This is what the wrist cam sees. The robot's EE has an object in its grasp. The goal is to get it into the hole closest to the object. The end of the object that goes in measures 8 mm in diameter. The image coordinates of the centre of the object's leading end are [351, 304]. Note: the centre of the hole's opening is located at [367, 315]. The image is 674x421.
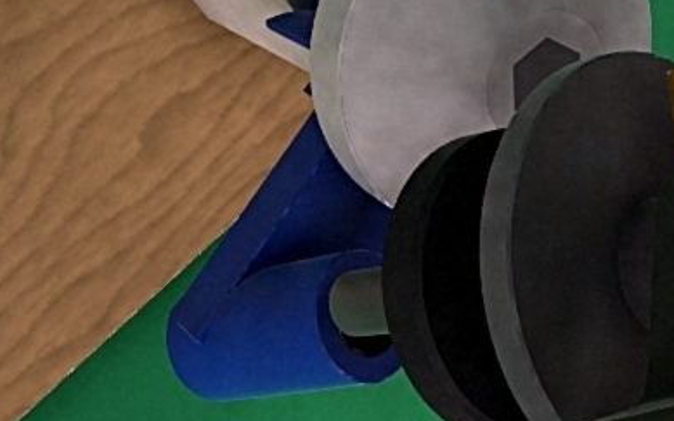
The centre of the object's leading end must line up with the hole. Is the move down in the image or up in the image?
Down
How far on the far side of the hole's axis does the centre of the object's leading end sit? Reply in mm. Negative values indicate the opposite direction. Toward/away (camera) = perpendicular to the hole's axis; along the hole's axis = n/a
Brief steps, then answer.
Leading end at [351, 304], hole at [367, 315]
Gap along the axis ≈ 3.1 mm
Pushed straight in, it lands at [334, 306]
Its miss has a component of 31.4 px towards the camera
Scale that way ≈ 6.2 px/mm
Offset = 31.4 / 6.2 = 5.1 mm
Answer: -5.1
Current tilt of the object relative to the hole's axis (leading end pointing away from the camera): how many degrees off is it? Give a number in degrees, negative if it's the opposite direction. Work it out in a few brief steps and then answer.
If it were straight, the object would be seen about 41° from end-on
It's seen about 39° from end-on
Its back end leans 41 - 39 = 2° towards the camera, so its leading end points away from the camera
Answer: 2
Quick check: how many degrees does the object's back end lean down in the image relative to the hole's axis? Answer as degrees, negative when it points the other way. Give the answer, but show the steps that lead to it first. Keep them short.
Leading end at [351, 304]
30 mm back along its center line: [528, 282]
If it were straight, that would be at [534, 279]
The difference has a component of 2.7 px down in the image
At about 9.17 px/mm, that's 2.7 / 9.17 = 0.3 mm
Its back end leans asin(0.3 / 30) = 1° that way, so its leading end points up in the image
Answer: 1
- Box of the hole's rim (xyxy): [340, 281, 393, 350]
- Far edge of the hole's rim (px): [393, 312]
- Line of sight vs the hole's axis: 42 degrees
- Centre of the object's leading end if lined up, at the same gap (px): [384, 313]
